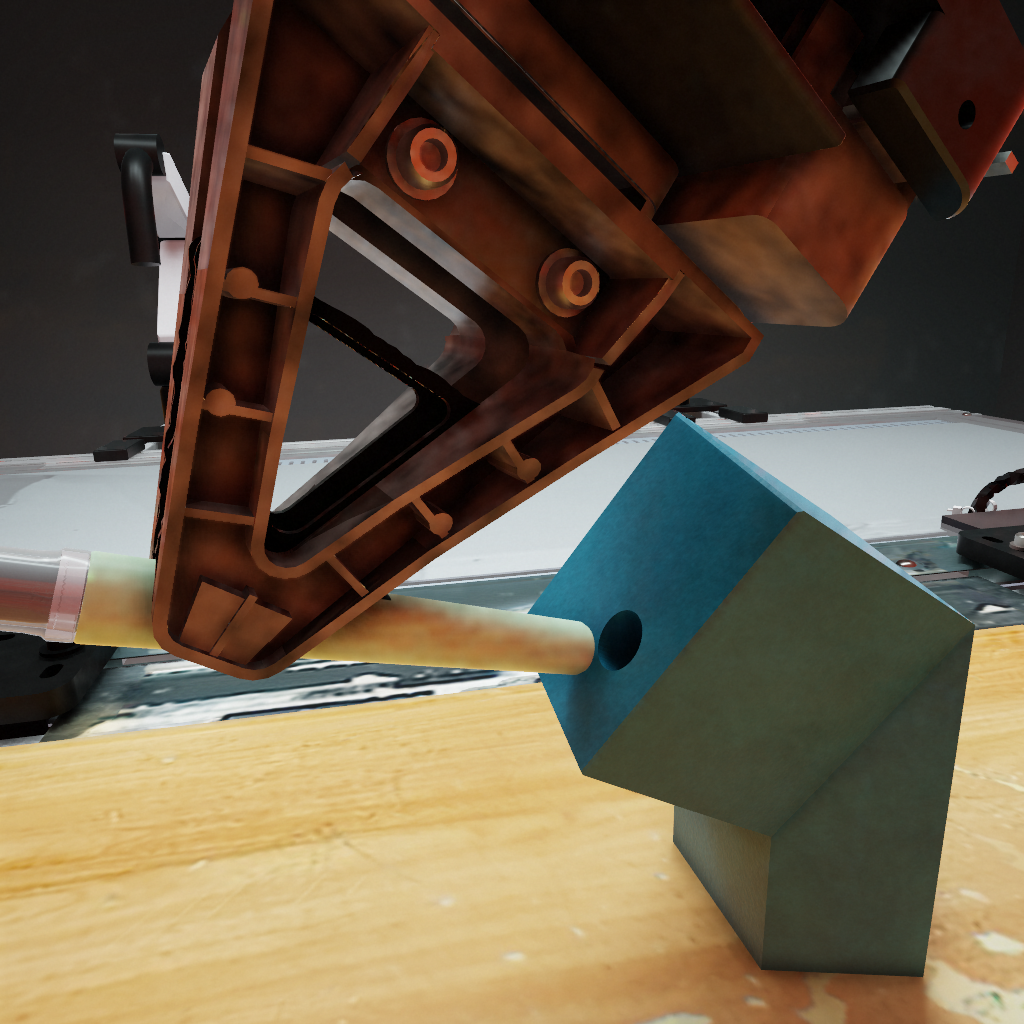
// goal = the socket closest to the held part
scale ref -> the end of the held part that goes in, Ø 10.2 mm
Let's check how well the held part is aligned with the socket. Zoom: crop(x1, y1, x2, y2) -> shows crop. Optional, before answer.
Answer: crop(340, 460, 670, 790)
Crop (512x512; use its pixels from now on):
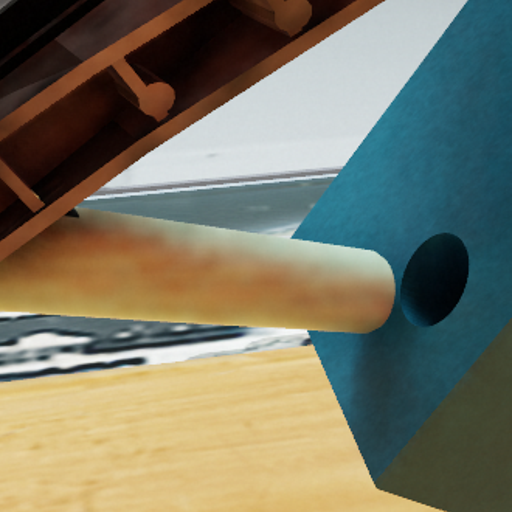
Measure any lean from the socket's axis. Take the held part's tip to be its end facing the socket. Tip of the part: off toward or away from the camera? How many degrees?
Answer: Away, 2°
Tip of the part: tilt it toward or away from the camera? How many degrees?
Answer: Toward, 2°
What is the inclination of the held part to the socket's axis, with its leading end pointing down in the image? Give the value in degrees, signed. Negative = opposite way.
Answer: -14
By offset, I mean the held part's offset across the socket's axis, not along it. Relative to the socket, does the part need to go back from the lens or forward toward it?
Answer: Forward toward the lens, 6.4 mm.
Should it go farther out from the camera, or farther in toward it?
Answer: Farther in toward the camera, 6.4 mm.
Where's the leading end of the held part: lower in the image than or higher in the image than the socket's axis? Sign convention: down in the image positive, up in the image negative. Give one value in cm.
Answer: 0.41
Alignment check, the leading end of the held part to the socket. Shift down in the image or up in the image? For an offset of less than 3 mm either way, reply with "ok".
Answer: up
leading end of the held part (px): (373, 292)
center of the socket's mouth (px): (433, 279)
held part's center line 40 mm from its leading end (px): (47, 258)
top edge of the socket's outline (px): (452, 233)
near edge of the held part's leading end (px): (398, 303)
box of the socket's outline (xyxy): [400, 232, 468, 326]
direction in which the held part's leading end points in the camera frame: [0.84, 0.18, 0.51]
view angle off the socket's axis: 51°
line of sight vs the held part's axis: 53°
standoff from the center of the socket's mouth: 0.21 cm
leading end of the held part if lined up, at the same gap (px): (419, 272)
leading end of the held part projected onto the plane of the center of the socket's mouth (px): (387, 298)
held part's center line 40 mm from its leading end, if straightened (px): (72, 162)
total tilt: 14°
